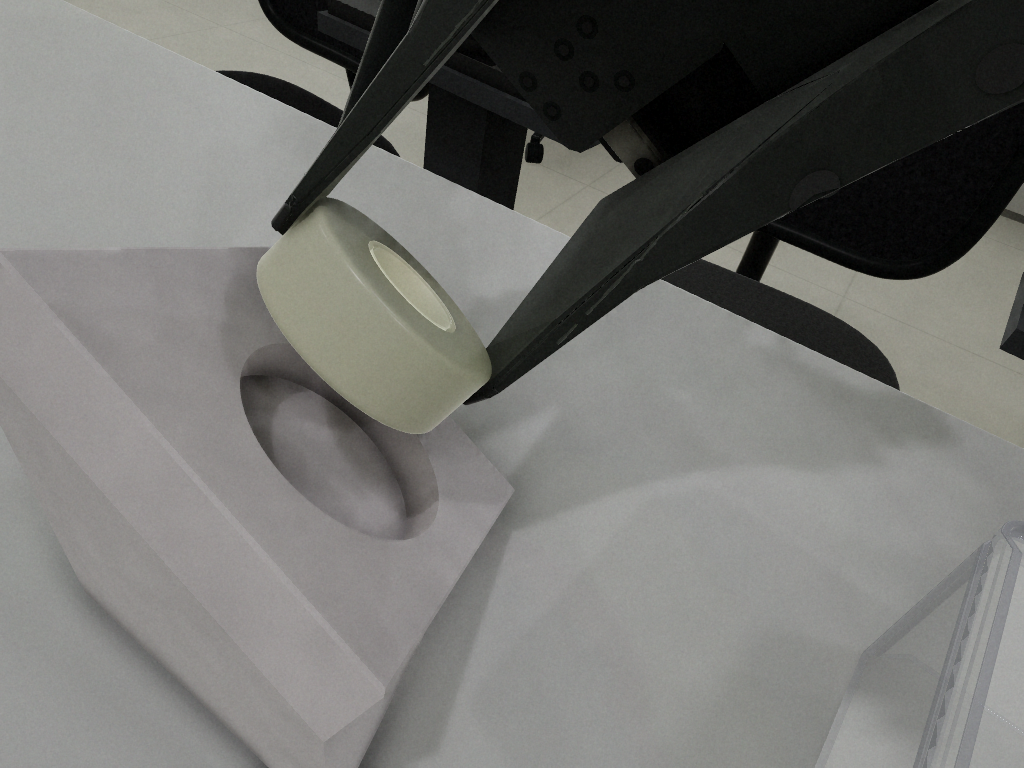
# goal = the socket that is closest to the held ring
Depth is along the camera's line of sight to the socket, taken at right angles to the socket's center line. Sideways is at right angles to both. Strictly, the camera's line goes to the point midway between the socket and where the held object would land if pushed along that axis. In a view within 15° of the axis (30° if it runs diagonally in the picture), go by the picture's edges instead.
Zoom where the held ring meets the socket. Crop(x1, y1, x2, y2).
crop(0, 190, 470, 660)
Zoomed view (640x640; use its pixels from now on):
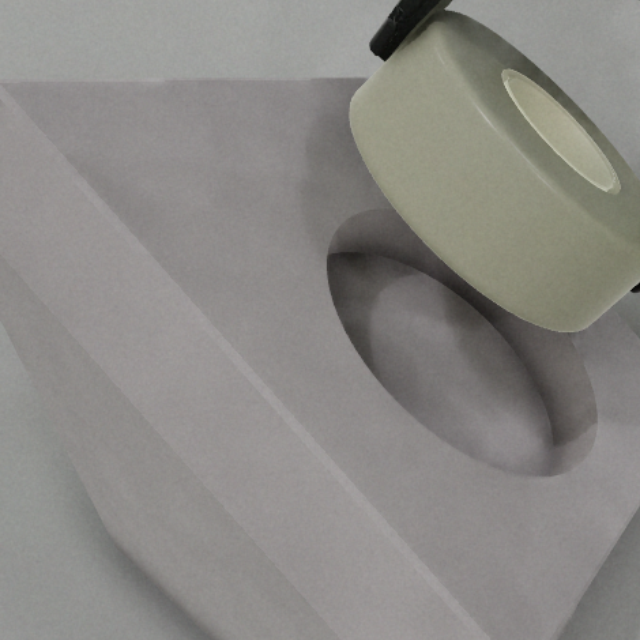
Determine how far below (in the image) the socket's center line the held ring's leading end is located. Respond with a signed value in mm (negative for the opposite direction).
-12.9
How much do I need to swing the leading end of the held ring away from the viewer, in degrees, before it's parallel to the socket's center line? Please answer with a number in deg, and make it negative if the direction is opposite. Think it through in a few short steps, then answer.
If it were straight, the held ring would be seen about 65° from end-on
It's seen about 70° from end-on
Its back end leans 70 - 65 = 5° away from the viewer, so its leading end points toward the viewer
Answer: 5
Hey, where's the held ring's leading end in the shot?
x=477, y=211
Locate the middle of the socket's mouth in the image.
x=475, y=335
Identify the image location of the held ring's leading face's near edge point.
x=425, y=250
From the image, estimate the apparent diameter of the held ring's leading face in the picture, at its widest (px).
328 px
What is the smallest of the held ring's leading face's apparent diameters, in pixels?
110 px
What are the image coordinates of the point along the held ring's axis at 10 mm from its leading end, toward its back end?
x=524, y=167
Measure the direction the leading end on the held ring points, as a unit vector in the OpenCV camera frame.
[-0.74, 0.64, 0.20]
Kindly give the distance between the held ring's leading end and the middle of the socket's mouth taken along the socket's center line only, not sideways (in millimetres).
14.0 mm
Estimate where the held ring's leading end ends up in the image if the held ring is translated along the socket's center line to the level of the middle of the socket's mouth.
x=418, y=271
